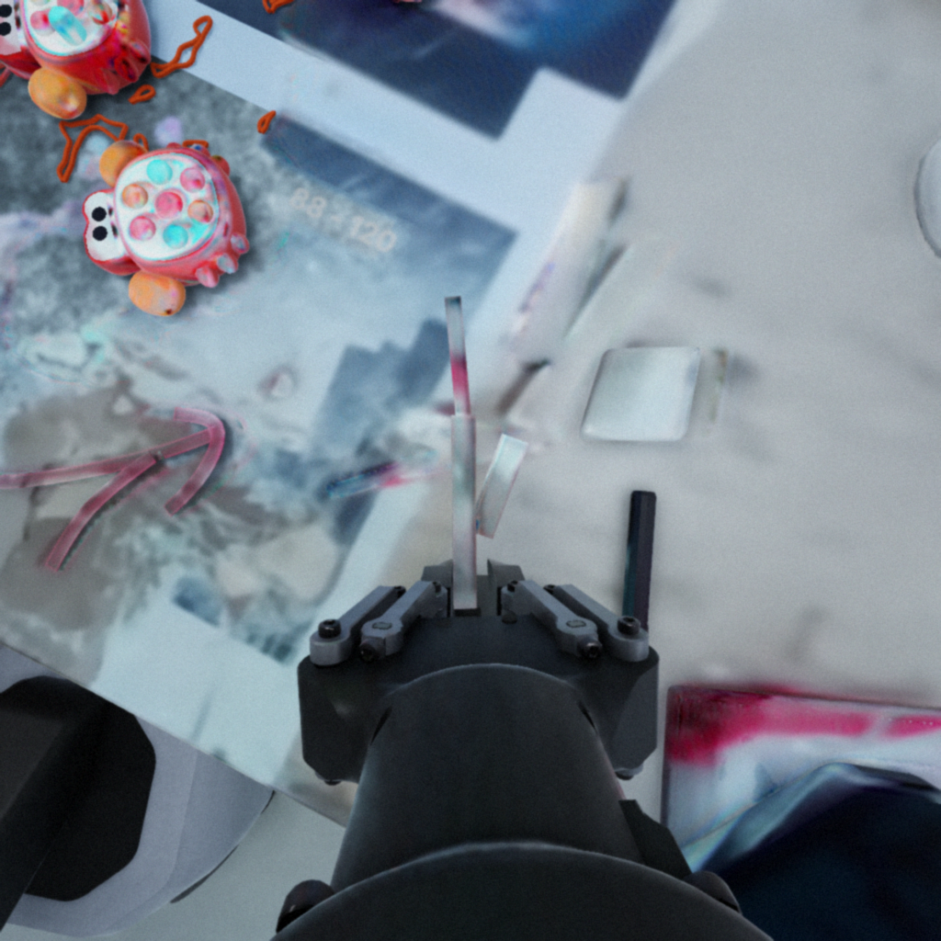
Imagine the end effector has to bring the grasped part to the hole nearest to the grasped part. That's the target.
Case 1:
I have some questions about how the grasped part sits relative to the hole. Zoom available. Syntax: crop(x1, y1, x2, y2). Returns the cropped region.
crop(420, 540, 530, 650)
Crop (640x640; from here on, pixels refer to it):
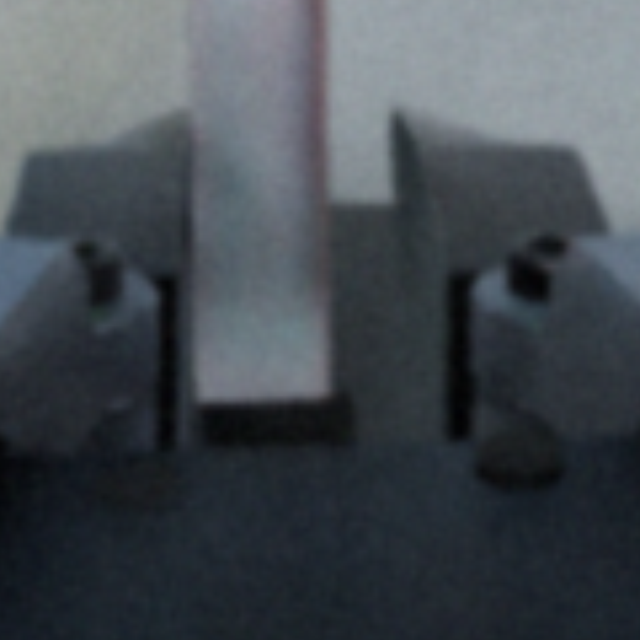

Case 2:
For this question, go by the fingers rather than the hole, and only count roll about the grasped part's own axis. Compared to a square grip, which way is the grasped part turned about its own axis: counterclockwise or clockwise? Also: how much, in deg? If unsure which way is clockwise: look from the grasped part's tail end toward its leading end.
2.6° counterclockwise

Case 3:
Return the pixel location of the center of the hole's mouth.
(279, 429)

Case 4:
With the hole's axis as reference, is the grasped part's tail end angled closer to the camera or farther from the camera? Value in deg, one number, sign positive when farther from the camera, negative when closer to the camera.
+10.4

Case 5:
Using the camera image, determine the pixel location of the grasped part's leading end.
(259, 378)

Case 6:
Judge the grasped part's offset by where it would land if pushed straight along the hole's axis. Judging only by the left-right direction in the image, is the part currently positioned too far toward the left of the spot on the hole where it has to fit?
Yes

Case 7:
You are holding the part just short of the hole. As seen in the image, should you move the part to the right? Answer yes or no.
Yes

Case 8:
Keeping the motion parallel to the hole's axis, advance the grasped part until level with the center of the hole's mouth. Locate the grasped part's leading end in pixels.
(256, 432)

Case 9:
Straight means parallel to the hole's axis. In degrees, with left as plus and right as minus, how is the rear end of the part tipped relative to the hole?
+4.4°

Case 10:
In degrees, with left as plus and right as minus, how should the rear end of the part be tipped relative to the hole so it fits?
-4.4°

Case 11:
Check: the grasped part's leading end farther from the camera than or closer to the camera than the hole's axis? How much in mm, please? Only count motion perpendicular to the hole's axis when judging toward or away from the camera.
0.5 mm closer

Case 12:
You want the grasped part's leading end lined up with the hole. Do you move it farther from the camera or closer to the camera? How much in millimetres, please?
0.5 mm farther

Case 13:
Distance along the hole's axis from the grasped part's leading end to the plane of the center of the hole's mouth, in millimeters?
5.5 mm
